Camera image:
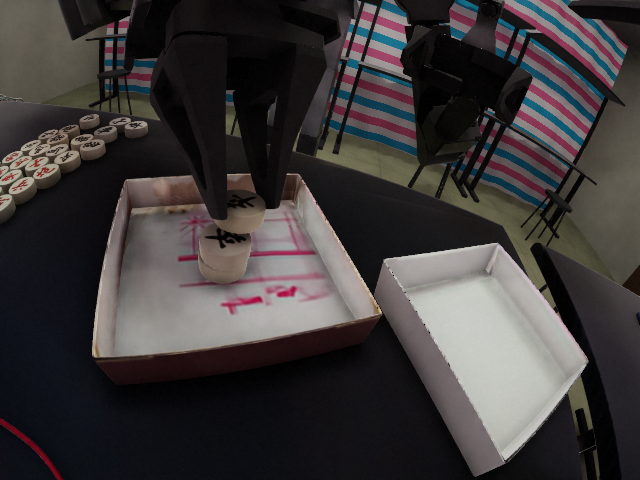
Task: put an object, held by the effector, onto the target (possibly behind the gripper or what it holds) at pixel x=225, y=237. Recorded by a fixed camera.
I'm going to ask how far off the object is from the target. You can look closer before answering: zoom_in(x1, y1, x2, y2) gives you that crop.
zoom_in(160, 150, 310, 300)
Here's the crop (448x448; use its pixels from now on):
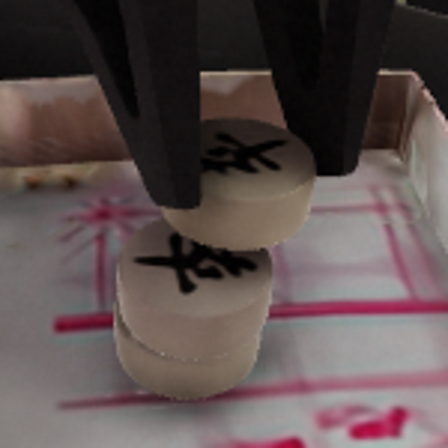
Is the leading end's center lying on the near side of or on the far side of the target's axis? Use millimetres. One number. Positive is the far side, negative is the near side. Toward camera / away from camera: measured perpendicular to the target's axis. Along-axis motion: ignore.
+11.1
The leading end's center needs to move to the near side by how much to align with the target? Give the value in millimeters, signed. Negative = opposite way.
+11.1
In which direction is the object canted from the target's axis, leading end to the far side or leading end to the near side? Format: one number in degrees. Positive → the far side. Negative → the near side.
-3
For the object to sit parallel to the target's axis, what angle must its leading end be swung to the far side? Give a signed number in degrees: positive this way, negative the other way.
+3
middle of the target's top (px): [195, 260]
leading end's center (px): [234, 205]
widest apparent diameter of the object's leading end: 149 px
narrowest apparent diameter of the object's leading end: 87 px
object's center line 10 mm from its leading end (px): [239, 156]
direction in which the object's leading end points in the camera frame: [-0.24, 0.77, 0.59]
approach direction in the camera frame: [-0.23, 0.74, 0.63]
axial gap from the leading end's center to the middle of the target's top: 3.3 mm
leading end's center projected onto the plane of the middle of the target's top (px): [233, 220]
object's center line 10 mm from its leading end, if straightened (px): [238, 158]
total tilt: 3 deg
